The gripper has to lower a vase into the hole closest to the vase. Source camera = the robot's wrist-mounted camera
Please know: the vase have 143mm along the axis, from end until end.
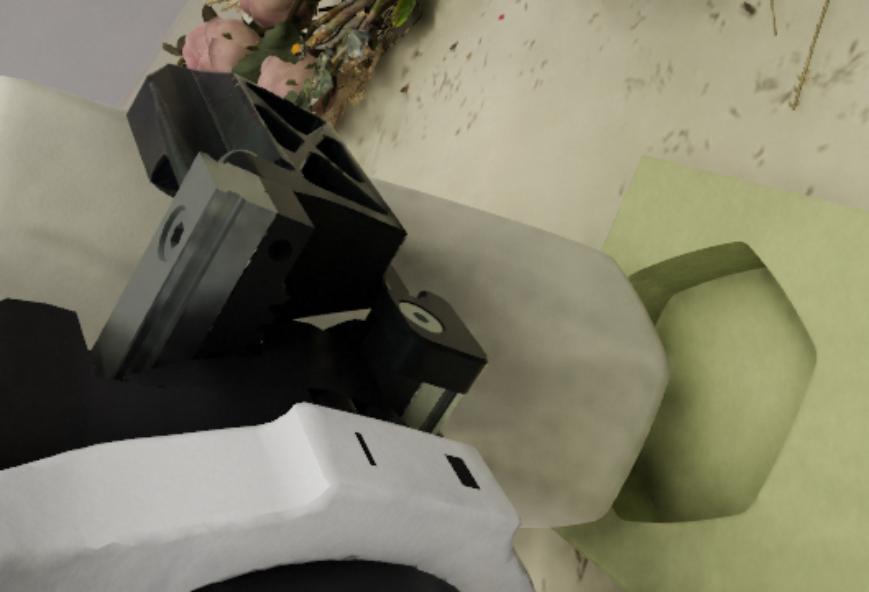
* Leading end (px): [553, 391]
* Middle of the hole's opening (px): [681, 381]
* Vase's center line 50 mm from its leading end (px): [402, 342]
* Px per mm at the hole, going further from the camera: 3.0
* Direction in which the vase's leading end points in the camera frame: [0.69, 0.28, 0.67]
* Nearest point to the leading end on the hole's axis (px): [628, 362]
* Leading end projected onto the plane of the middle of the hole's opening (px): [606, 408]
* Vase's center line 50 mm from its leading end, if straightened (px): [392, 341]

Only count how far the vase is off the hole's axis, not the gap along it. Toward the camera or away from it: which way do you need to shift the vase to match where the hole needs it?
Toward

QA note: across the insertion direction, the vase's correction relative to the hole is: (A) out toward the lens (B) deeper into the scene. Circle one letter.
A

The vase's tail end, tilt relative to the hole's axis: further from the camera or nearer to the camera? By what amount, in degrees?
Nearer, 4.2°
